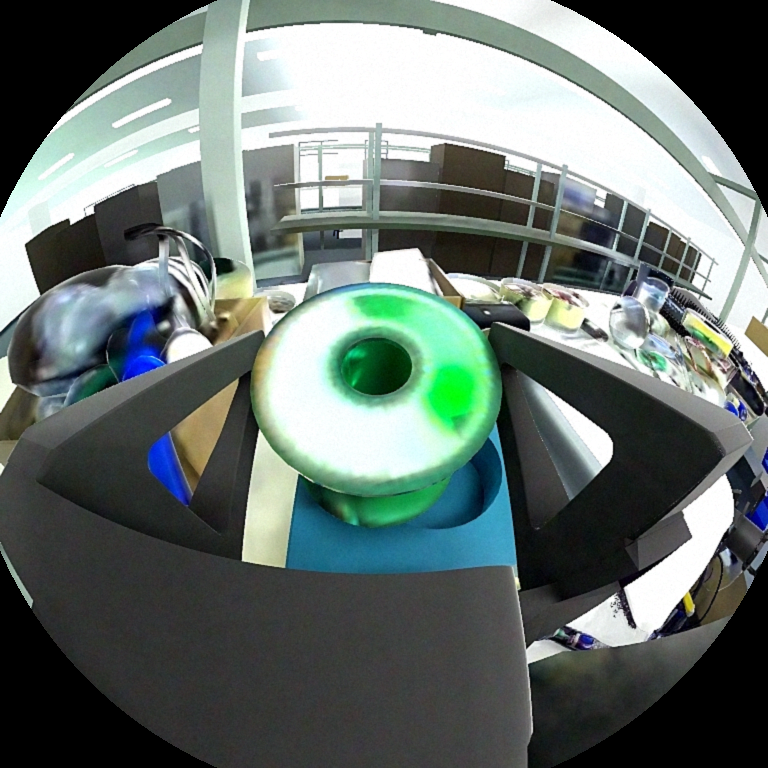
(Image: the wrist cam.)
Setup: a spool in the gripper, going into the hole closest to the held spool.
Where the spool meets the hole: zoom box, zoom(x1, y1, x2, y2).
zoom(250, 170, 630, 550)
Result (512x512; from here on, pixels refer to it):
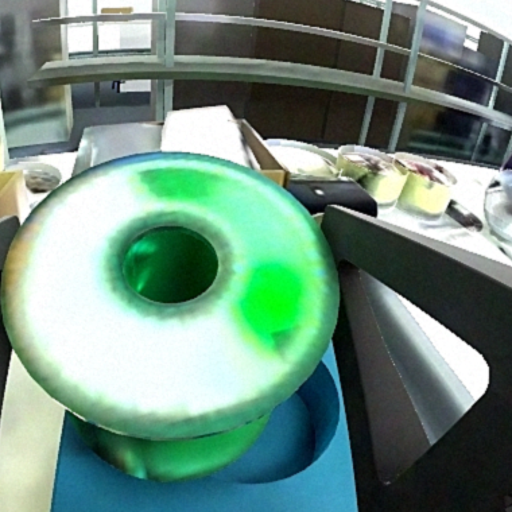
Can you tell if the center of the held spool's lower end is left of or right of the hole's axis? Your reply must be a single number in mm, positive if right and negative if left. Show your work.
Leading end at (169,375), hole at (246,391)
Gap along the axis ≈ 13.0 mm
Pushed straight in, it lands at (168,393)
Its miss has a component of 76.5 px left
Scale that way ≈ 2.47 px/mm
Offset = 76.5 / 2.47 = 31.0 mm
=> -31.0
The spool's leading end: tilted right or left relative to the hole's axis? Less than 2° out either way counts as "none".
Left
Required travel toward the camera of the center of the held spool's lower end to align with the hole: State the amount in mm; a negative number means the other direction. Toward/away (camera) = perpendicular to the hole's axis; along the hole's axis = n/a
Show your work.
Leading end at (169,375), hole at (246,391)
Gap along the axis ≈ 13.0 mm
Pushed straight in, it lands at (168,393)
Its miss has a component of 14.6 px toward the camera
Scale that way ≈ 2.04 px/mm
Offset = 14.6 / 2.04 = 7.2 mm
=> -7.2
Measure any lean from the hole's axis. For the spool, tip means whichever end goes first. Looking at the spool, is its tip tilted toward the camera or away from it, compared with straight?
away
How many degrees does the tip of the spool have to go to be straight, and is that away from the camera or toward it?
16°, toward the camera
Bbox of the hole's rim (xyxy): [147, 320, 339, 484]
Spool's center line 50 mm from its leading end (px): (169,310)
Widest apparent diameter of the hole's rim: 194 px
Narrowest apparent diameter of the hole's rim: 160 px
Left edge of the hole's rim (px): (149,375)
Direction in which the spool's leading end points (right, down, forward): [-0.03, 0.54, 0.84]
